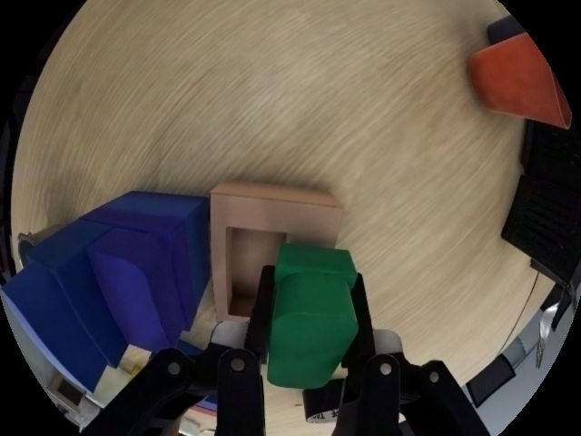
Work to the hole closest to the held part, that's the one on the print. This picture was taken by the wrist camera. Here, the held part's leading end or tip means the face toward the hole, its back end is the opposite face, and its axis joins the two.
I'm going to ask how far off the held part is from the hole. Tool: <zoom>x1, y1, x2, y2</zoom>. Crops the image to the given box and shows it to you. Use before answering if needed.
<zoom>130, 150, 400, 420</zoom>
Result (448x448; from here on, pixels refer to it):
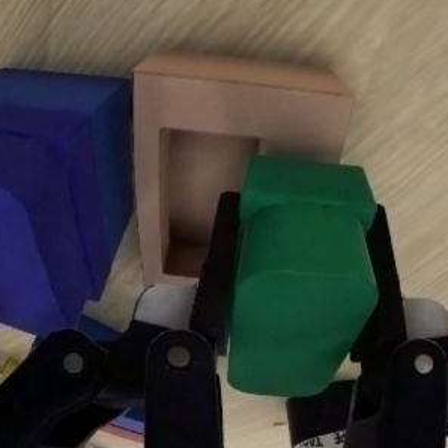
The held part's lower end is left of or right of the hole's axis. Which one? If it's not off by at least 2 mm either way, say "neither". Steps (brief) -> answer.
Leading end at (290, 245), hole at (206, 217)
Gap along the axis ≈ 13.7 mm
Pushed straight in, it lands at (285, 219)
Its miss has a component of 79.0 px right
Scale that way ≈ 2.92 px/mm
Offset = 79.0 / 2.92 = 27.1 mm
So: right
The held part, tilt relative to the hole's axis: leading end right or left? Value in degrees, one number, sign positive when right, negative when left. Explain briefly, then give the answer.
Leading end at (290, 245)
30 mm back along its center line: (291, 324)
If it were straight, that would be at (305, 323)
The difference has a component of 14.7 px left
At about 3.99 px/mm, that's 14.7 / 3.99 = 3.7 mm
Its back end leans asin(3.7 / 30) = 7° that way, so its leading end points right
So: 7
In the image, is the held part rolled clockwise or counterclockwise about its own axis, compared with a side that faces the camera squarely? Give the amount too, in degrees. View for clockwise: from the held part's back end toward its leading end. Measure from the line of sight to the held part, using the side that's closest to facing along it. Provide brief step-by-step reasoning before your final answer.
Across its leading end, its midline runs from (240, 240) to (339, 249)
Square to the camera, that would run from (240, 245) to (340, 243)
So it's rolled about 9° clockwise
So: clockwise, 9°
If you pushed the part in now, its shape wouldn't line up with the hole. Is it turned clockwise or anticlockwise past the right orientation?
It's turned anticlockwise past it.
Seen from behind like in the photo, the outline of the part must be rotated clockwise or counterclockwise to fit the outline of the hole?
clockwise
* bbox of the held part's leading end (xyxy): [235, 152, 364, 307]
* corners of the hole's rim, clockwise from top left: (158, 126), (267, 137), (245, 281), (162, 274)
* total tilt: 7°
